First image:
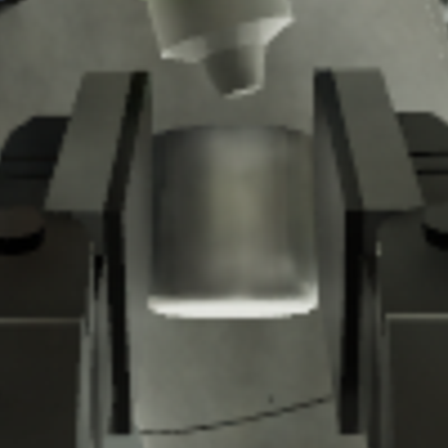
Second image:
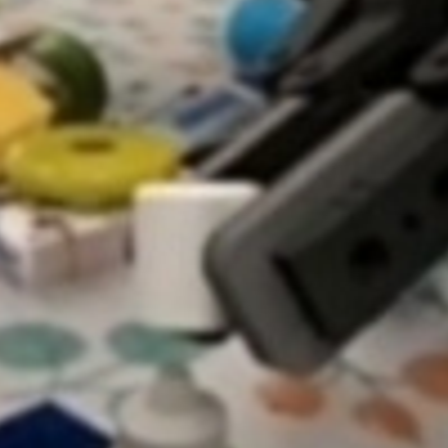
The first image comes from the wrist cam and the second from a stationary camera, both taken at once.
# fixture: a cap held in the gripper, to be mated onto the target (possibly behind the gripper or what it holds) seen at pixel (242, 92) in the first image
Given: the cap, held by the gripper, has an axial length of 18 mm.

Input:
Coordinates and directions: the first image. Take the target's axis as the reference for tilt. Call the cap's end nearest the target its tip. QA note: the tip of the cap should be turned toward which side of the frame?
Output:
Left
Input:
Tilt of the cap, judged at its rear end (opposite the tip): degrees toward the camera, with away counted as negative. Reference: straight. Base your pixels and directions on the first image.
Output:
8.4°
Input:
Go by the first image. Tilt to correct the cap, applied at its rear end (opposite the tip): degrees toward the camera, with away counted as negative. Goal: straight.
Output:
-8.4°
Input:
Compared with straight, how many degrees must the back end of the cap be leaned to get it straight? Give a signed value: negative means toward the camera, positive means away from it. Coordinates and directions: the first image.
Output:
+8.4°
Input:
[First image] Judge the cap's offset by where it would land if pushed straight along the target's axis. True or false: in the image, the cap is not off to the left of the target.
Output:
False
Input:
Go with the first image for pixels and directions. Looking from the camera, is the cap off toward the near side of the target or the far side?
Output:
Near side
